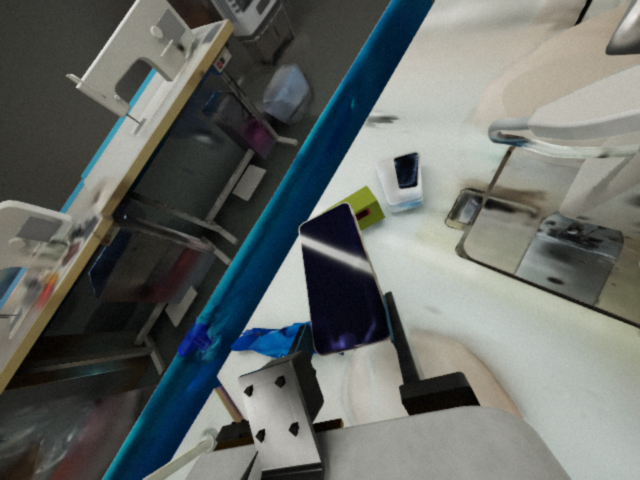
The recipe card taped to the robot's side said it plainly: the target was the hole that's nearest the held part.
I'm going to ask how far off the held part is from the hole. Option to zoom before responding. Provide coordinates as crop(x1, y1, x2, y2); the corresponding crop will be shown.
crop(180, 140, 470, 430)
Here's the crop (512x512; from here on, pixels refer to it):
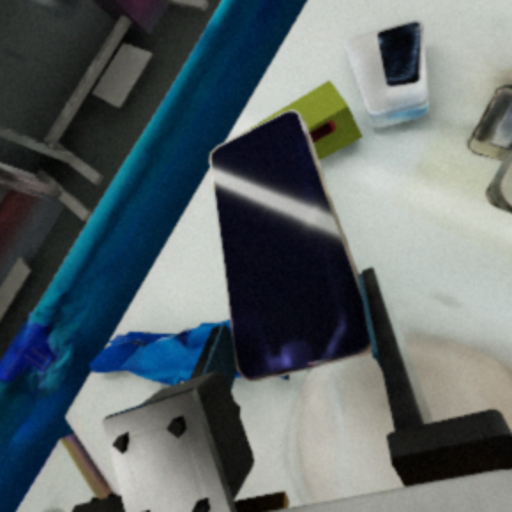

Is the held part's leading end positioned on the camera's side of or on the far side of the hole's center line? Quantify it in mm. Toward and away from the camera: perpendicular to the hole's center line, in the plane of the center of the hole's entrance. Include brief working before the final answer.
Leading end at (253, 132), hole at (290, 149)
Gap along the axis ≈ 14.8 mm
Pushed straight in, it lands at (249, 120)
Its miss has a component of 41.8 px towards the camera
Scale that way ≈ 0.95 px/mm
Offset = 41.8 / 0.95 = 44.0 mm
Answer: camera's side, 44.0 mm

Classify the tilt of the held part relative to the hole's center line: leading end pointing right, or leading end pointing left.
right

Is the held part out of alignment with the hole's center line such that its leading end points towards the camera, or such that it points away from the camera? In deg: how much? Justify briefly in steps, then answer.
Leading end at (253, 132)
50 mm back along its center line: (266, 187)
If it were straight, that would be at (268, 177)
The difference has a component of 9.3 px away from the camera
At about 1.06 px/mm, that's 9.3 / 1.06 = 8.8 mm
Its tail end leans asin(8.8 / 50) = 10° that way, so its leading end points towards the camera
Answer: towards, 10 degrees
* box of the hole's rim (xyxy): [248, 121, 333, 175]
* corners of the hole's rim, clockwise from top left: (248, 168), (328, 121), (333, 131), (254, 175)
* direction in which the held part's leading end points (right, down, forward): [-0.16, -0.81, 0.57]
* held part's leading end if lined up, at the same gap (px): (295, 161)
